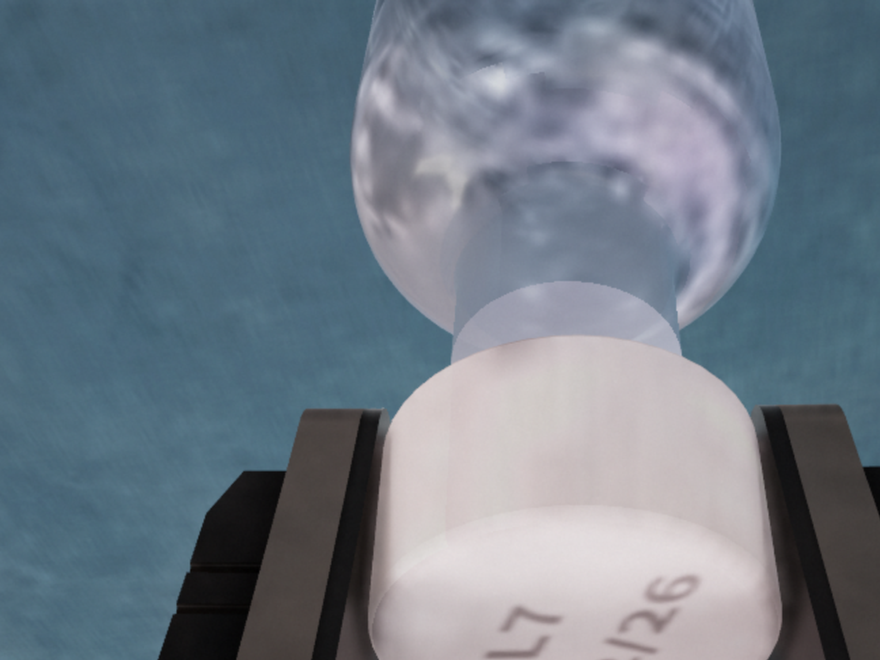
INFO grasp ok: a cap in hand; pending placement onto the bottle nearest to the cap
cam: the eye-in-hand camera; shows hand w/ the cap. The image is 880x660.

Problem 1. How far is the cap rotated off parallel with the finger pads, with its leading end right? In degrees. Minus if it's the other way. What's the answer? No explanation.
0
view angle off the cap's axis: 51°
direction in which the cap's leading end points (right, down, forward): [0.00, -0.73, 0.68]
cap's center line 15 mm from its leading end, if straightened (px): (573, 616)
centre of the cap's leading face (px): (569, 466)
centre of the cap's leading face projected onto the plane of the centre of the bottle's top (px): (564, 262)
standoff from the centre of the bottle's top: 27 mm
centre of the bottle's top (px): (566, 369)
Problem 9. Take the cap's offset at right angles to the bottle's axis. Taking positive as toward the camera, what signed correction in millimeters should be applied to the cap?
-16 mm
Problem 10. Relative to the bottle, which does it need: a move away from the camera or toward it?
away
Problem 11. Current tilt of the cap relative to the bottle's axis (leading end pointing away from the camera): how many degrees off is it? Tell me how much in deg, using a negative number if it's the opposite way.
-1
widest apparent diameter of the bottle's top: 230 px
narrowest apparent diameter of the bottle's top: 161 px
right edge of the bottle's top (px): (683, 366)
